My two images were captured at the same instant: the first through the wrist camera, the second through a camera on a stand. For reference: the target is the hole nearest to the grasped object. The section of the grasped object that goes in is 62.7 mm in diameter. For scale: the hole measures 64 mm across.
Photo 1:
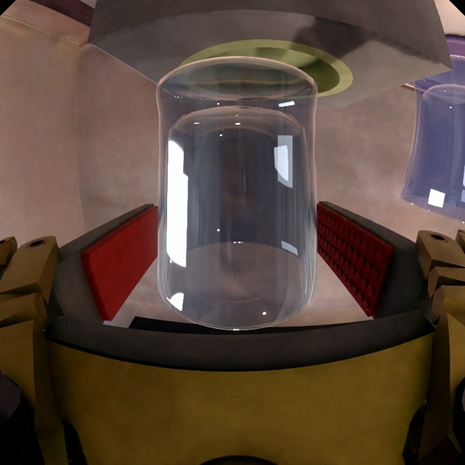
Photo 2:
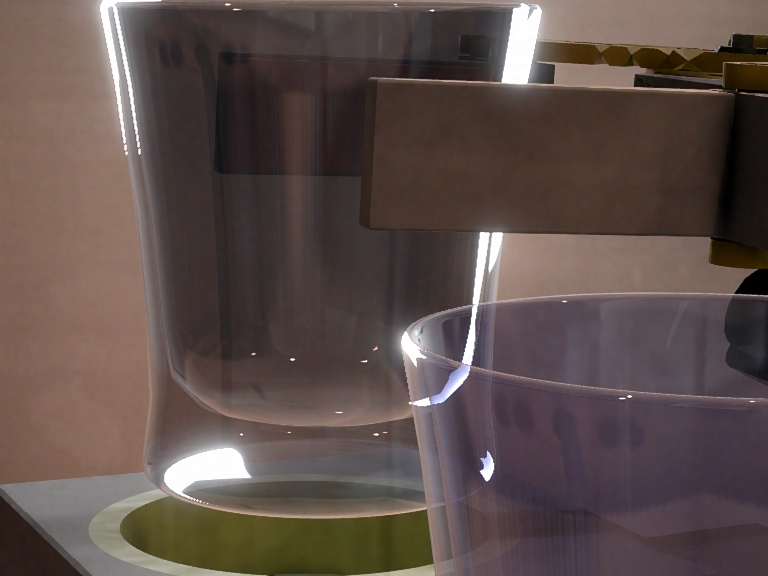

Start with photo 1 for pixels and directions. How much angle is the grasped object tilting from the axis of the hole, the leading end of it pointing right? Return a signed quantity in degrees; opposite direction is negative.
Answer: 0

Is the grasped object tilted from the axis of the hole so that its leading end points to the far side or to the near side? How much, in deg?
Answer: 0°

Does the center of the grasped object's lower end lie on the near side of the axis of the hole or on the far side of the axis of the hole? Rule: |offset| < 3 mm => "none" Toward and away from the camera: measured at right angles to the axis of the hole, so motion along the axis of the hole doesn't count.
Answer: near side

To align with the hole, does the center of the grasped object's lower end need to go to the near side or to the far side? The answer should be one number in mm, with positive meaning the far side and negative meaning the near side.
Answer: 7
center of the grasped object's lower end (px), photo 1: (237, 85)
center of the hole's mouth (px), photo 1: (264, 79)
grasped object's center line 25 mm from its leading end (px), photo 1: (237, 143)
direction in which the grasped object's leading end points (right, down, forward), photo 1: [0.00, -0.93, -0.36]
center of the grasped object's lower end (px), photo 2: (319, 476)
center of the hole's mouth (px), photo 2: (306, 524)
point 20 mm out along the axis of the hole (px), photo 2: (307, 410)
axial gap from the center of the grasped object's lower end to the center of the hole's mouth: 5 mm
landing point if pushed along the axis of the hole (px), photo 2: (319, 505)
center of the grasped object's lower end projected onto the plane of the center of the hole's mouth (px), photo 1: (237, 73)

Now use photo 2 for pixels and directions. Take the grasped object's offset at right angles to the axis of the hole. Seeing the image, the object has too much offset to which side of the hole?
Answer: The right

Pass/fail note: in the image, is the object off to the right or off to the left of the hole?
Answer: Off to the right
